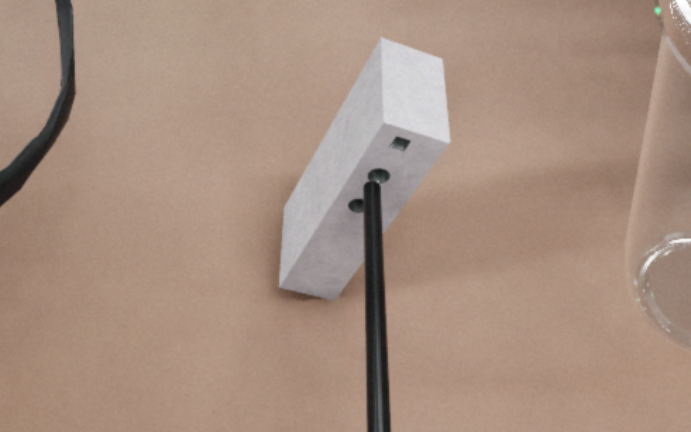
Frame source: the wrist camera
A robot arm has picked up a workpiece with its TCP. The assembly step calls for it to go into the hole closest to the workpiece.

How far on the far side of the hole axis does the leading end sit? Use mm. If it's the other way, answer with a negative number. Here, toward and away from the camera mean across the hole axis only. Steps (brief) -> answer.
Leading end at (371, 188), hole at (378, 176)
Gap along the axis ≈ 3.5 mm
Pushed straight in, it lands at (371, 180)
Its miss has a component of 4.1 px farther from the camera
Scale that way ≈ 2.03 px/mm
Offset = 4.1 / 2.03 = 2.0 mm
Final answer: 2.0
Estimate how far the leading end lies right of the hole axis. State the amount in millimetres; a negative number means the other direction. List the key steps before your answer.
Leading end at (371, 188), hole at (378, 176)
Gap along the axis ≈ 3.5 mm
Pushed straight in, it lands at (371, 180)
Its miss has a component of 7.1 px left
Scale that way ≈ 3.02 px/mm
Offset = 7.1 / 3.02 = 2.4 mm
Final answer: -2.4
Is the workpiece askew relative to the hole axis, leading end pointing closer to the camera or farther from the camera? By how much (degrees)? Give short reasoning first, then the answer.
If it were straight, the workpiece would be seen about 49° from end-on
It's seen about 35° from end-on
Its back end leans 49 - 35 = 14° closer to the camera, so its leading end points farther from the camera
Final answer: 14 degrees farther
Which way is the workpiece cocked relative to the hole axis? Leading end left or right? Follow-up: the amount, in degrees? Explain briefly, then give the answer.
Leading end at (371, 188)
50 mm back along its center line: (374, 290)
If it were straight, that would be at (373, 316)
The difference has a component of 1.6 px right
At about 3.46 px/mm, that's 1.6 / 3.46 = 0.5 mm
Its back end leans asin(0.5 / 50) = 1° that way, so its leading end points left
Final answer: 1 degree left
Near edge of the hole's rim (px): (378, 169)
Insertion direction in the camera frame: [-0.03, -0.78, 0.62]
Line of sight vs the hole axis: 48 degrees
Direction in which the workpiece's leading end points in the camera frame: [-0.04, -0.62, 0.78]
